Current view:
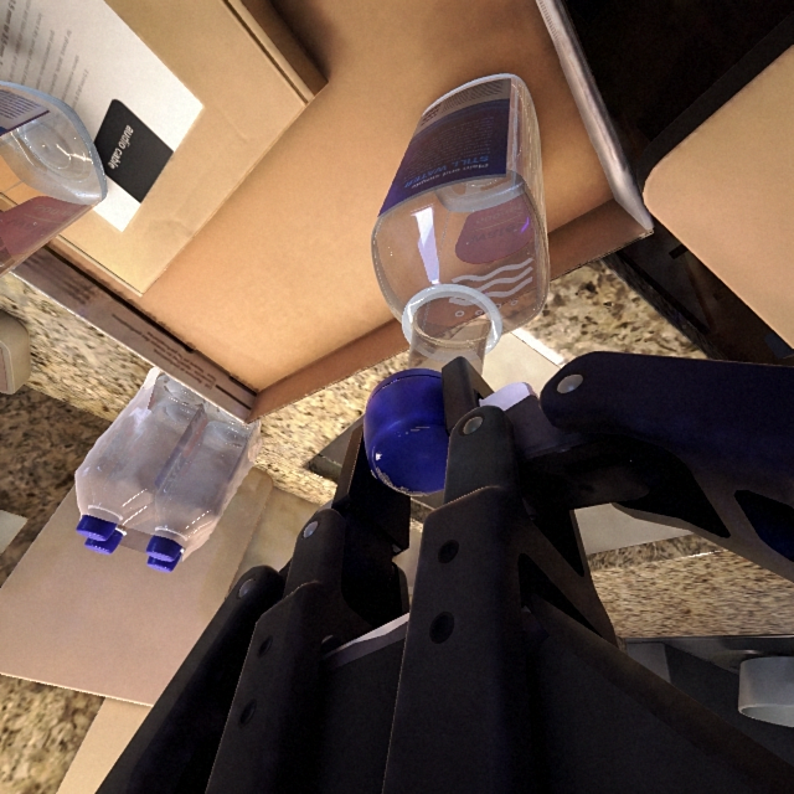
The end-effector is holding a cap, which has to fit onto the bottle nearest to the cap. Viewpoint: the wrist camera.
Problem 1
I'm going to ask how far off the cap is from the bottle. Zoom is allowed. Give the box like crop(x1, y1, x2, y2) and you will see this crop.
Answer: crop(290, 310, 490, 510)
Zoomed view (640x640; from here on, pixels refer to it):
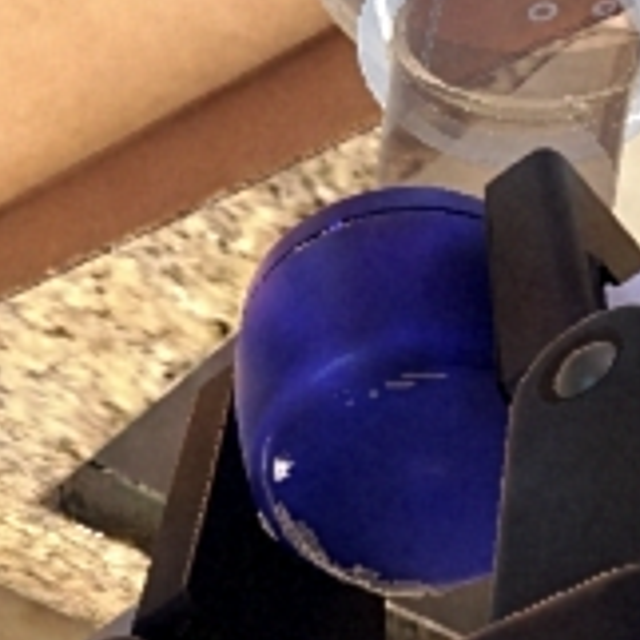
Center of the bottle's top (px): (493, 184)
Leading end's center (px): (401, 315)
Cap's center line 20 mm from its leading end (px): (425, 468)
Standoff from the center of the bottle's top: 1.4 cm
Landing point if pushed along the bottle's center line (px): (423, 208)

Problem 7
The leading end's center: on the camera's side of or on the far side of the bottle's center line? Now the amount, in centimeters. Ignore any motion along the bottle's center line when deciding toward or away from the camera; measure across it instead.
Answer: Far side, 0.5 cm

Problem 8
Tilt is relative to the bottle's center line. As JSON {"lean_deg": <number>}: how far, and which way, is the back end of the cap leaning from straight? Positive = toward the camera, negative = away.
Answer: {"lean_deg": 16}

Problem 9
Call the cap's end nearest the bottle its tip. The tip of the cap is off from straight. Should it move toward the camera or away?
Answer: toward

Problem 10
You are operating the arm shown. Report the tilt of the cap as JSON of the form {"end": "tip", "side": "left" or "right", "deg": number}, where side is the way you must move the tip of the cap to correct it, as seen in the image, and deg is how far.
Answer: {"end": "tip", "side": "right", "deg": 13}

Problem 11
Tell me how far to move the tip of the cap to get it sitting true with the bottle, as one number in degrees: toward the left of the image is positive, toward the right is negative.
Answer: -13°
